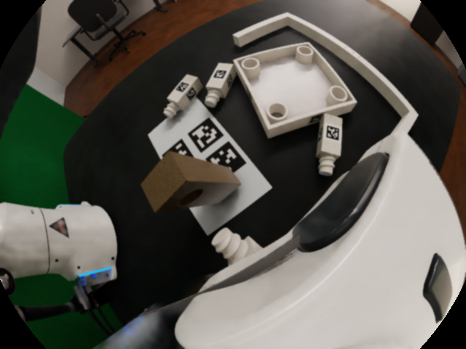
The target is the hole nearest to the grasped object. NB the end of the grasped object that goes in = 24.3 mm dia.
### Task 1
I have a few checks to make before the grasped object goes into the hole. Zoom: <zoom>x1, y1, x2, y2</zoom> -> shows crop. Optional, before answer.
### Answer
<zoom>150, 160, 300, 310</zoom>
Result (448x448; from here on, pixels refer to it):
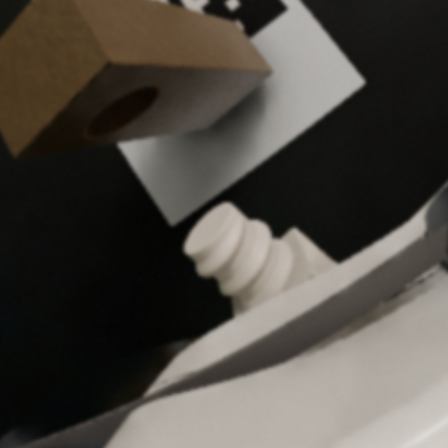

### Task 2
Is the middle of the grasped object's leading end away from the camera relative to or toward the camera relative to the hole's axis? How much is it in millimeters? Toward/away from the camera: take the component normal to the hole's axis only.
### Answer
Hard to tell from this view: probably between 10.0 mm toward and 0.0 mm. A closer look or another angle would help.

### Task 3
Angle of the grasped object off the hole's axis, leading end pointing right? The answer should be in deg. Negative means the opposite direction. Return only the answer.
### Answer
-13

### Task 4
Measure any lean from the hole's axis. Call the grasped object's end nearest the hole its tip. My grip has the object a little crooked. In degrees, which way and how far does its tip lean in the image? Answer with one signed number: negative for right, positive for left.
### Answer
13°

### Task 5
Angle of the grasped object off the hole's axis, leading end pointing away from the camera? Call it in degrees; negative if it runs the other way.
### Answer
-22

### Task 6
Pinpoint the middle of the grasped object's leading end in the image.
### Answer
(207, 227)

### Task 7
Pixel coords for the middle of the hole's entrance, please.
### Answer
(122, 112)

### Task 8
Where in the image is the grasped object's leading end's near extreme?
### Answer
(216, 235)

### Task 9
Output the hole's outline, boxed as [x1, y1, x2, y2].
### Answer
[86, 86, 158, 136]

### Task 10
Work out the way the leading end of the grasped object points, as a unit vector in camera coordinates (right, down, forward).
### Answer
[-0.69, -0.71, -0.15]

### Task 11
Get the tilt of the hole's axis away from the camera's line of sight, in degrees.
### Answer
72°

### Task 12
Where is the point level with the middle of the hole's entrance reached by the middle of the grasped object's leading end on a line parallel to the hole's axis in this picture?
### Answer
(124, 105)
